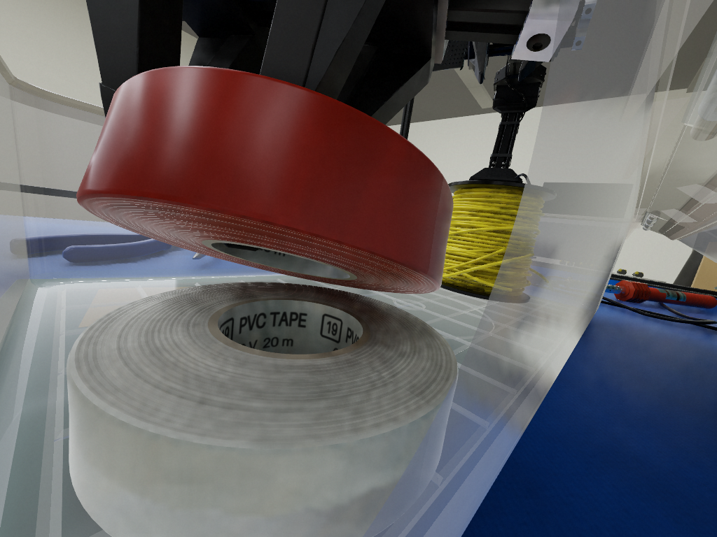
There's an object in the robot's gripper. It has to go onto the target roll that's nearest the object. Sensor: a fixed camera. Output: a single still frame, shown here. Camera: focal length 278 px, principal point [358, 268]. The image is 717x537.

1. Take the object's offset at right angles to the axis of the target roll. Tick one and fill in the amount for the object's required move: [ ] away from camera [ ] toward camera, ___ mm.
Toward camera, 5 mm
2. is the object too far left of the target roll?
yes
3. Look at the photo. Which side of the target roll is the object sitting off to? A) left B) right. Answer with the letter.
A
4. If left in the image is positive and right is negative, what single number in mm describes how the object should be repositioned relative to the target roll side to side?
-4 mm
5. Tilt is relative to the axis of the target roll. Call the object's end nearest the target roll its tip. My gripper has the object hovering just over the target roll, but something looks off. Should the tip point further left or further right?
Further right.
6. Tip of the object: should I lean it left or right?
Right.
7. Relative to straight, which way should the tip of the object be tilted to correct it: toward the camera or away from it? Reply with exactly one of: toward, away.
away
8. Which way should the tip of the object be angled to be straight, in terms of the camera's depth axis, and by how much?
Away from the camera, 17°
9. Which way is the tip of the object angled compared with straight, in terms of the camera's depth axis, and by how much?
Toward the camera, 17°
